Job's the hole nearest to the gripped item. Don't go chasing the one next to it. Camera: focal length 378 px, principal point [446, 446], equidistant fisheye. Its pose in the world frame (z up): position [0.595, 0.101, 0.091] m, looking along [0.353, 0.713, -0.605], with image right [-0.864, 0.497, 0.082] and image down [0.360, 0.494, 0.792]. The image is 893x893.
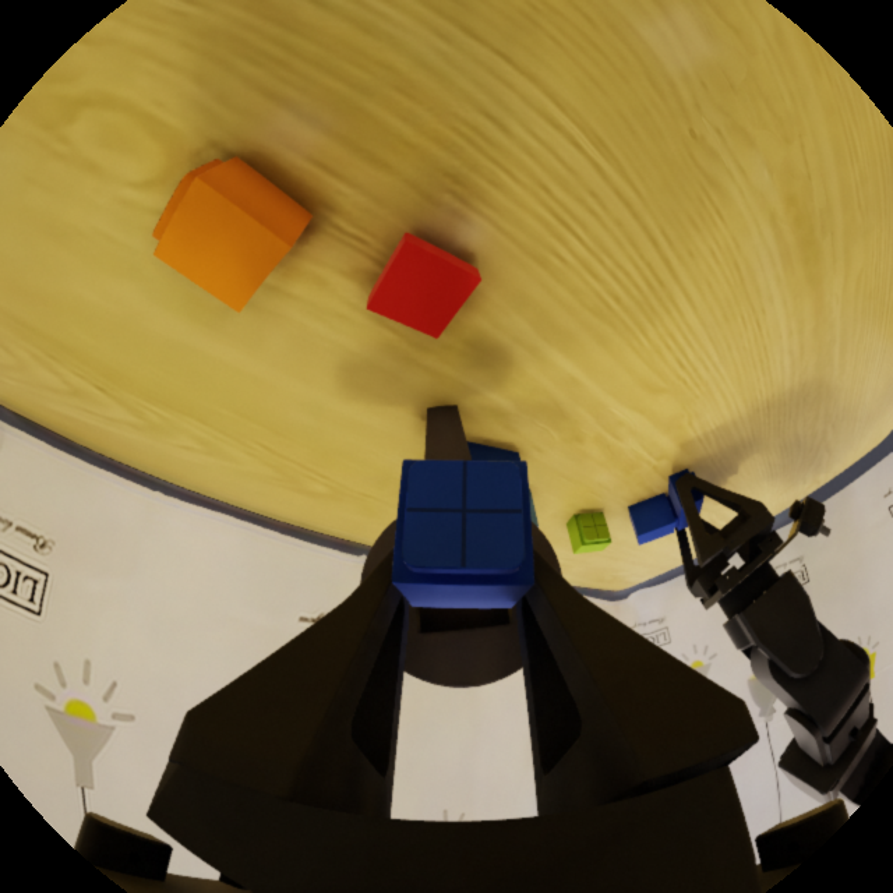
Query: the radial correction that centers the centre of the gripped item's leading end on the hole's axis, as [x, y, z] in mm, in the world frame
[1.1, -0.5, -0.2]
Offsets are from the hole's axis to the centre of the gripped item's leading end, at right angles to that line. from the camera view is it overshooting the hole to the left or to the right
to the right
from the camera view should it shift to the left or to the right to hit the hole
to the left
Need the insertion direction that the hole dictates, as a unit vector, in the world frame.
[0.45, 0.89, 0.00]
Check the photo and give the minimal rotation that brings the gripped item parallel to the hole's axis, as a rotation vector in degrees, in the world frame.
[4, -2, 1]
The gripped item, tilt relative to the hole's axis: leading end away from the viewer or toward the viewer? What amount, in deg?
5° away
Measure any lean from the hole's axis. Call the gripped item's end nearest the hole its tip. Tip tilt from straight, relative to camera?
5° away from the camera.
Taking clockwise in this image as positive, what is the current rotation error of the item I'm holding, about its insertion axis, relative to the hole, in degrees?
+7°
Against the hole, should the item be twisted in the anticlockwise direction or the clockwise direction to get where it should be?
anticlockwise
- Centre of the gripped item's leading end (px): [462, 560]
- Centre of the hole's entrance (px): [461, 584]
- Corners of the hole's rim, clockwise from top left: [412, 546], [500, 537], [514, 623], [417, 633]
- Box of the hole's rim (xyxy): [412, 537, 514, 633]
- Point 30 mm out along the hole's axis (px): [458, 558]
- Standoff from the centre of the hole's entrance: 28 mm
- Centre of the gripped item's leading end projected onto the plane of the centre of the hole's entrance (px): [464, 584]
